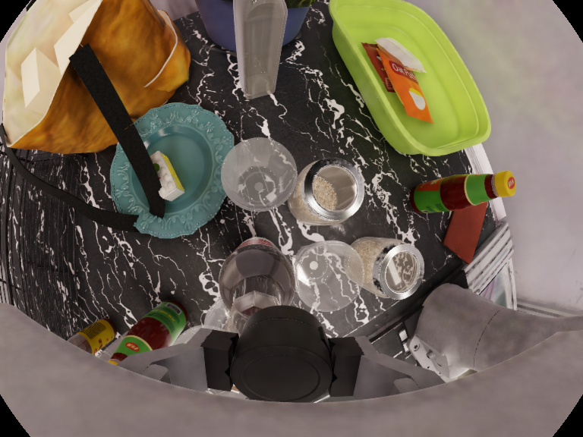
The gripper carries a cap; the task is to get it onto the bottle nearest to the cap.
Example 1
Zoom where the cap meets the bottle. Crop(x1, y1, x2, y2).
crop(180, 220, 380, 420)
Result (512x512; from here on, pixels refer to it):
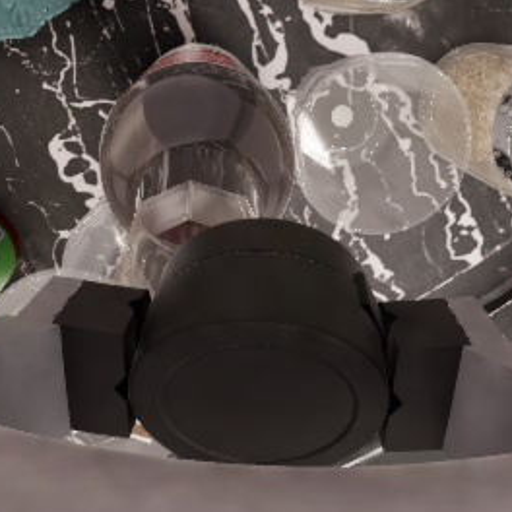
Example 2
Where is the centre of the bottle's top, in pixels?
[196, 291]
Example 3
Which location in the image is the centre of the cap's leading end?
[264, 302]
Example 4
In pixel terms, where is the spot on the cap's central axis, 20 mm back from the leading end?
[258, 395]
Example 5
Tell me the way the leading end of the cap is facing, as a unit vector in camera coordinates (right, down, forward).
[0.01, -0.19, 0.98]
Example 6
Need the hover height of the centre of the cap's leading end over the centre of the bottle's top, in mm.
7.1 mm
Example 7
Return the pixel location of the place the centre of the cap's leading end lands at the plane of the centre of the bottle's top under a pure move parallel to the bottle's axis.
[259, 283]
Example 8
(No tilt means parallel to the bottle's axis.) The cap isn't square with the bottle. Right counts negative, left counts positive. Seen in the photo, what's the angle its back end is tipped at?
9°
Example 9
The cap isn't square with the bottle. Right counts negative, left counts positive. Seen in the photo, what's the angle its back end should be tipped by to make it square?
-9°
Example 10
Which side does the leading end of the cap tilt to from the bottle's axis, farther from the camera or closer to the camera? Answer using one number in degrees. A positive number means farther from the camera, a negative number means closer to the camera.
-12
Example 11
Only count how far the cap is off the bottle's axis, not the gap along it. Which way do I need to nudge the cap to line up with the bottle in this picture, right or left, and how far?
Left, 10.7 mm
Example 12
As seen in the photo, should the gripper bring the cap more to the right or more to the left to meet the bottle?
It should bring it more to the left.
